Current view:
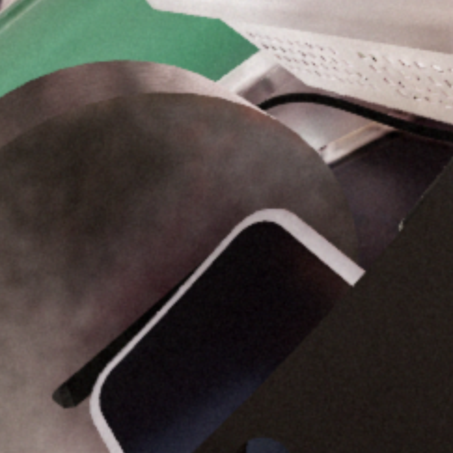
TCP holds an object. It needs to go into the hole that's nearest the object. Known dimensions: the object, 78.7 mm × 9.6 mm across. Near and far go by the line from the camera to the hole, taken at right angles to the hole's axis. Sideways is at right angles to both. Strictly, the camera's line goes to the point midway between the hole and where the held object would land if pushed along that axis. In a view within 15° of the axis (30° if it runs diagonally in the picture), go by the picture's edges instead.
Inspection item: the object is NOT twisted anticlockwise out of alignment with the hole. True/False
False

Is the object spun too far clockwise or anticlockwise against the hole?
anticlockwise

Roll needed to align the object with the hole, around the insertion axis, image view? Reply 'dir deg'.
cw 6

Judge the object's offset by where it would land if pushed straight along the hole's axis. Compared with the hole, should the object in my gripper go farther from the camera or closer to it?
It should go farther from the camera.

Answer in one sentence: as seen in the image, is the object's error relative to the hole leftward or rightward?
Its error is rightward.

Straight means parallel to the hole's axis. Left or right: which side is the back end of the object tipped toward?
Right

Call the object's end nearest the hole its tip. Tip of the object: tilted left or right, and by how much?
Left by 4°

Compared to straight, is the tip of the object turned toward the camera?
Yes

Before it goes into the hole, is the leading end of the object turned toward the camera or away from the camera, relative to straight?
toward

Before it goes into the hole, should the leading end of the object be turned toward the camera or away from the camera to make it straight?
away
